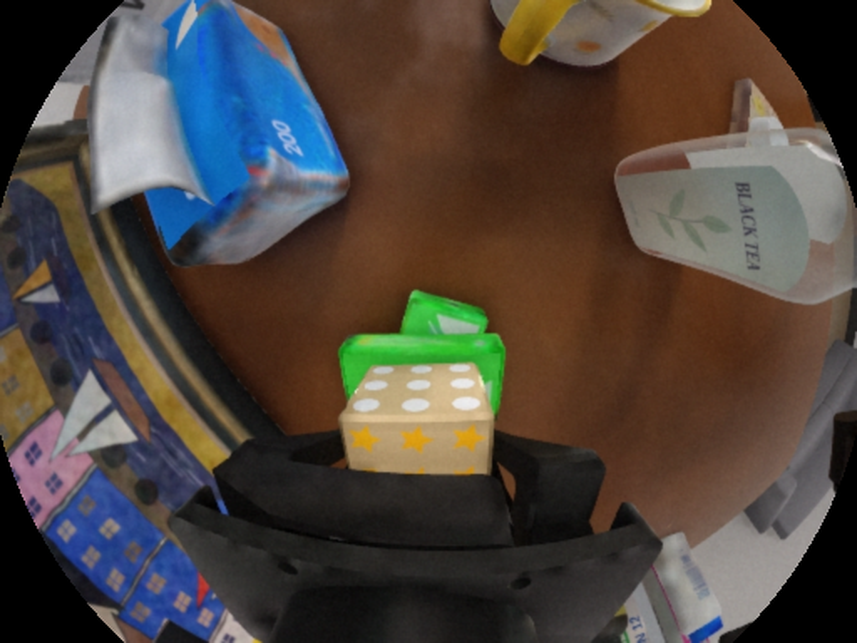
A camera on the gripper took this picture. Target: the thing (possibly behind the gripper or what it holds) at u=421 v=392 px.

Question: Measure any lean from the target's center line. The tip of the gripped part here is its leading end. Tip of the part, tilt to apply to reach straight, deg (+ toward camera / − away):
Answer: 8°

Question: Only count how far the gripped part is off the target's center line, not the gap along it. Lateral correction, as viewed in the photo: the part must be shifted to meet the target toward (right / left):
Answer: Left

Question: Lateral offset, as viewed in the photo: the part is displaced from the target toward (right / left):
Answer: Right

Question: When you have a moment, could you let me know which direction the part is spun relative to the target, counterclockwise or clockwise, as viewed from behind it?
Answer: Counterclockwise

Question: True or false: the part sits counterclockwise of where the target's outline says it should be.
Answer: True.

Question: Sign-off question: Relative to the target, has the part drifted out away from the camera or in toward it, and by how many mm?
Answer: Out away from the camera, 8.1 mm

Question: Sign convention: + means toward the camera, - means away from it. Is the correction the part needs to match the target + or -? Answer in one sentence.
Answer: The correction is +.
